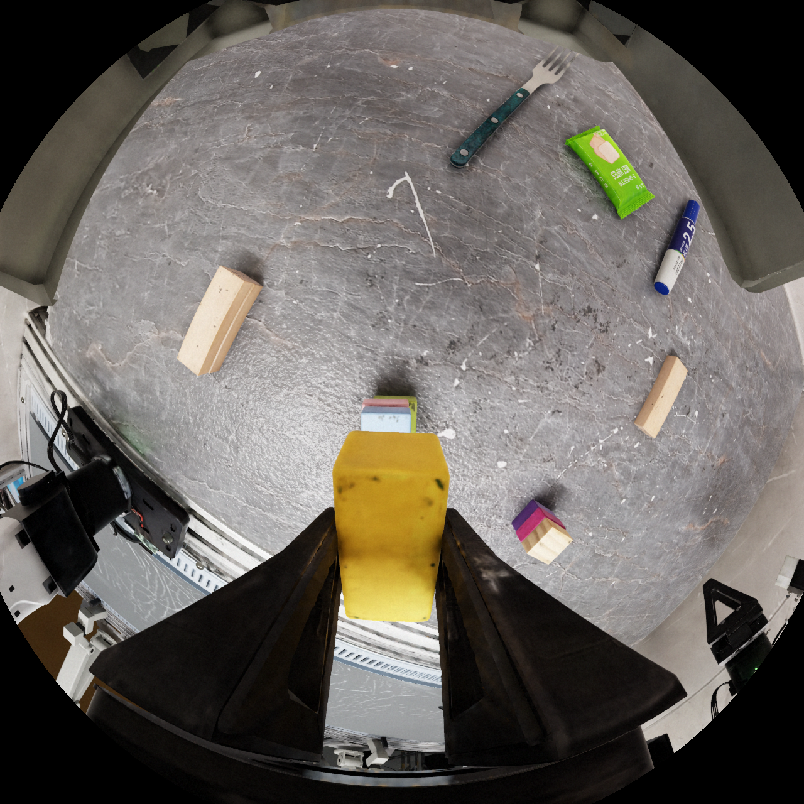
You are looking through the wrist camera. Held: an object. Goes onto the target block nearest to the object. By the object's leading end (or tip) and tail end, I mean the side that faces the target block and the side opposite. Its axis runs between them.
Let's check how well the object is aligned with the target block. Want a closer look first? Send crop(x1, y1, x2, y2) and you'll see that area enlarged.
crop(130, 290, 520, 680)
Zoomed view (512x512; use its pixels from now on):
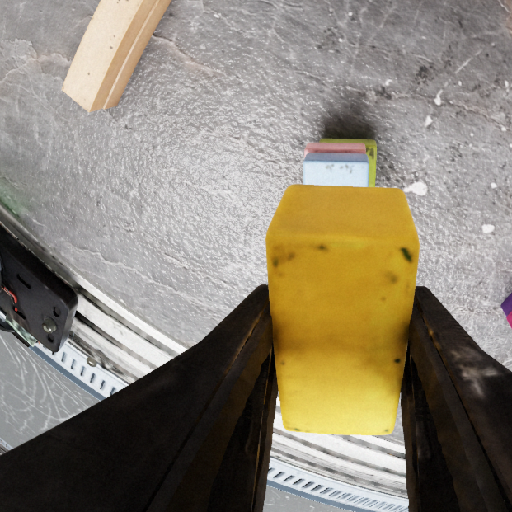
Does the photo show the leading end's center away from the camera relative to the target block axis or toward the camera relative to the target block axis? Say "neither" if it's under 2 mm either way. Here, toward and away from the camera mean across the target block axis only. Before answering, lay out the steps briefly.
Leading end at (342, 285), target block at (335, 225)
Gap along the axis ≈ 74.0 mm
Pushed straight on, it lands at (346, 192)
Its miss has a component of 34.0 px toward the camera
Scale that way ≈ 2.06 px/mm
Offset = 34.0 / 2.06 = 16.5 mm
Answer: Toward
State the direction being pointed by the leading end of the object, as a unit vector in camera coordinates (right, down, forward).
[-0.01, -0.23, 0.97]
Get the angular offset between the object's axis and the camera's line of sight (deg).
33 degrees
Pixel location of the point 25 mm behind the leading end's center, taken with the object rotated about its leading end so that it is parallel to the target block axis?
(340, 346)
